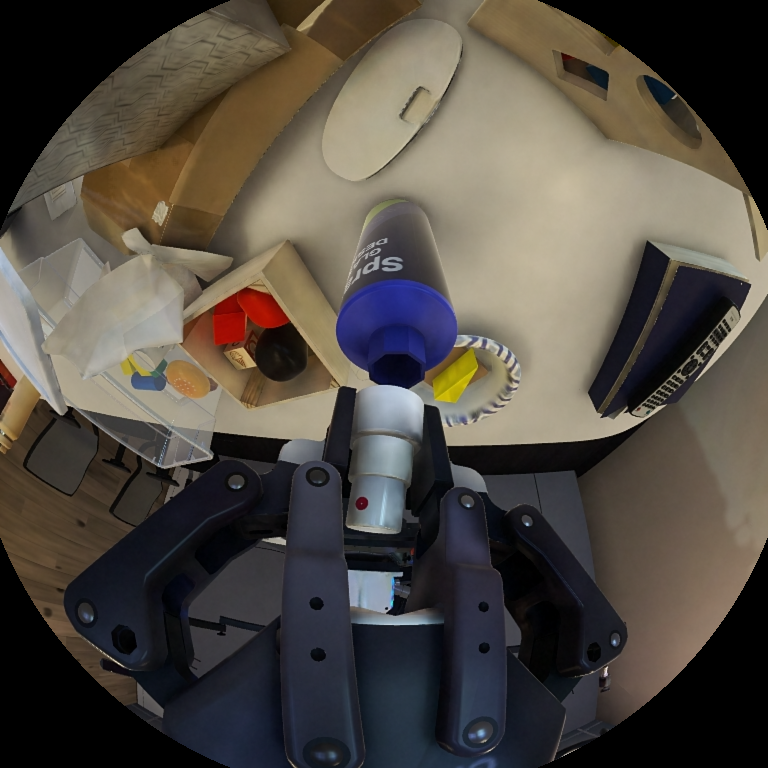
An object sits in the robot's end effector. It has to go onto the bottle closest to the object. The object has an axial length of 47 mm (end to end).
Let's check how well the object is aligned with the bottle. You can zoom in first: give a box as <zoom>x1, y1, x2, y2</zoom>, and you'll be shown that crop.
<zoom>260, 300, 580, 620</zoom>
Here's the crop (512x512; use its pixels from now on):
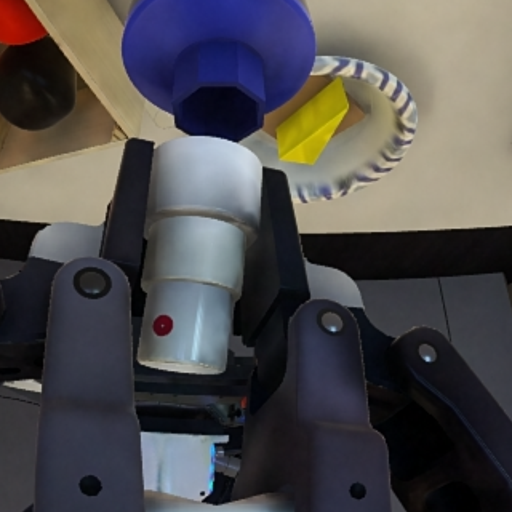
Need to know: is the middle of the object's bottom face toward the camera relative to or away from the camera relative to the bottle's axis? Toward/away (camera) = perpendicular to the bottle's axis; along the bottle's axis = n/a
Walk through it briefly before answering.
Leading end at (205, 168), bottle at (219, 115)
Gap along the axis ≈ 6.7 mm
Pushed straight on, it lands at (205, 146)
Its miss has a component of 31.2 px away from the camera
Scale that way ≈ 2.74 px/mm
Offset = 31.2 / 2.74 = 11.4 mm
Answer: away
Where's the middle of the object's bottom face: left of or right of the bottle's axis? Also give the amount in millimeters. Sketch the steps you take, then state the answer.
Leading end at (205, 168), bottle at (219, 115)
Gap along the axis ≈ 6.7 mm
Pushed straight on, it lands at (205, 146)
Its miss has a component of 12.5 px left
Scale that way ≈ 4.2 px/mm
Offset = 12.5 / 4.2 = 3.0 mm
Answer: 3.0 mm left
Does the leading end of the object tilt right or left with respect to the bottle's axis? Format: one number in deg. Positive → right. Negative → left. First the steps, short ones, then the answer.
Leading end at (205, 168)
30 mm back along its center line: (192, 290)
If it were straight, that would be at (201, 286)
The difference has a component of 9.4 px left
At about 4.86 px/mm, that's 9.4 / 4.86 = 1.9 mm
Its rear end leans asin(1.9 / 30) = 4° that way, so its leading end points right
Answer: 4
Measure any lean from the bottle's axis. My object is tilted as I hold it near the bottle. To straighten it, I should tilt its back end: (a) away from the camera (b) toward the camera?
b
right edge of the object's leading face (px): (262, 172)
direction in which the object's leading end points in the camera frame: [0.10, -0.81, 0.58]
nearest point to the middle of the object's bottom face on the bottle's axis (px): (218, 137)
